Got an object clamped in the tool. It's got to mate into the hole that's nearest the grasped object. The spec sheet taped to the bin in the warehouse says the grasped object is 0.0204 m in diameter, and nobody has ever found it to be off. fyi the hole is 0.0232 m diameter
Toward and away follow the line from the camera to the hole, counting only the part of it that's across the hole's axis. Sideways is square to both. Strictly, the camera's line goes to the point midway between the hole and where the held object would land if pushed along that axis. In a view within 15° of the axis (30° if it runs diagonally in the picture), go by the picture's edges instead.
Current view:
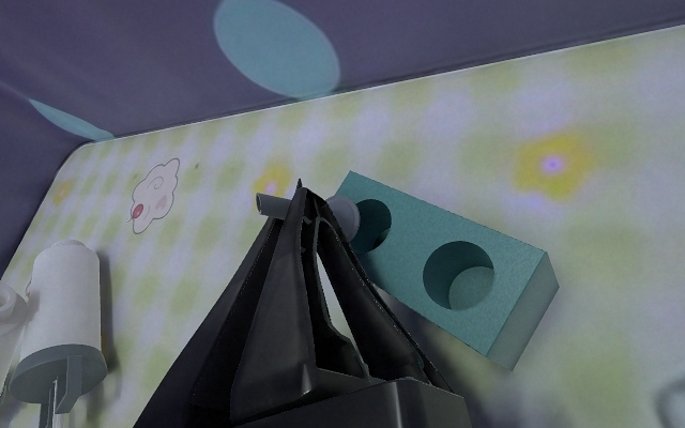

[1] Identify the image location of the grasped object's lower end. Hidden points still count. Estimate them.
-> (337, 220)
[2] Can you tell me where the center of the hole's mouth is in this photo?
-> (364, 225)
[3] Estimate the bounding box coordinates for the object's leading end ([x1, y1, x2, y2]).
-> [316, 195, 360, 246]
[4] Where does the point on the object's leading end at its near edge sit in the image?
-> (356, 234)
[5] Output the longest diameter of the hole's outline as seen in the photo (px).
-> 59
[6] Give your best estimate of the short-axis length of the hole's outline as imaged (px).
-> 47
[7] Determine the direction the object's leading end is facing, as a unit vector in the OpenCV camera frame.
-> [0.51, 0.13, 0.85]
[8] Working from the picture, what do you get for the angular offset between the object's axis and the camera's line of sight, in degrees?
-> 32
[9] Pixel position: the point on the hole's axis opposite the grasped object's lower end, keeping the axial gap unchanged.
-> (358, 220)
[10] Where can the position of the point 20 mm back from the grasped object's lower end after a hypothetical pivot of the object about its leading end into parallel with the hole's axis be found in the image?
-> (308, 199)
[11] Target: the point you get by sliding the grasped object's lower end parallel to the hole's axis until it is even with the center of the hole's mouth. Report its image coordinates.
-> (344, 225)
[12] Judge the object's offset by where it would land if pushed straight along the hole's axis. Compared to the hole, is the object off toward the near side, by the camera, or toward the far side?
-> Toward the far side, 8.2 mm.
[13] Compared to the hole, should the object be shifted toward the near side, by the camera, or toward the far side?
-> Toward the near side, 8.2 mm.
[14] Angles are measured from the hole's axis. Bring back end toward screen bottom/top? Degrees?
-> Toward screen top, 12°
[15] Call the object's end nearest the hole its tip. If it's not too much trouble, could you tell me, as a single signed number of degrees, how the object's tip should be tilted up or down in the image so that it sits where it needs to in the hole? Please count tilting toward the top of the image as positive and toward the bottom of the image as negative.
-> -12°
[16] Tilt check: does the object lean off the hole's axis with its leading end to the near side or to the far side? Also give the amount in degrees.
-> 11° to the far side
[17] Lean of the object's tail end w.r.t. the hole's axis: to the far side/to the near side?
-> near side
